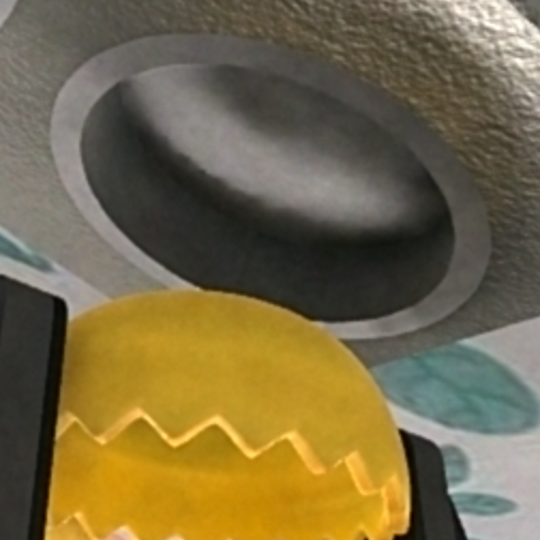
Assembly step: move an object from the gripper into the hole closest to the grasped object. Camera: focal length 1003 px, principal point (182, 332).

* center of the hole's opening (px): (259, 211)
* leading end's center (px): (210, 337)
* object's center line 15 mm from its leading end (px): (196, 456)
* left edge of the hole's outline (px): (80, 138)
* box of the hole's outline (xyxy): [80, 63, 453, 322]
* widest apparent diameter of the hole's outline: 392 px
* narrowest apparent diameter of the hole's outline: 230 px
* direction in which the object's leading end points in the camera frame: [0.12, -0.90, 0.43]
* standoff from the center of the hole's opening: 15.6 mm
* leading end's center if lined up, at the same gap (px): (216, 315)
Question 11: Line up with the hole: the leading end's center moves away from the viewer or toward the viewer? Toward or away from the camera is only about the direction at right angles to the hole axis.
toward
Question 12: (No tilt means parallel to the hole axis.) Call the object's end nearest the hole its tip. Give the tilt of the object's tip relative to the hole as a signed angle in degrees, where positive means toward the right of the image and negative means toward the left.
-14°
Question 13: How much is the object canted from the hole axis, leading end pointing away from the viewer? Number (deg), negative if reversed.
-1
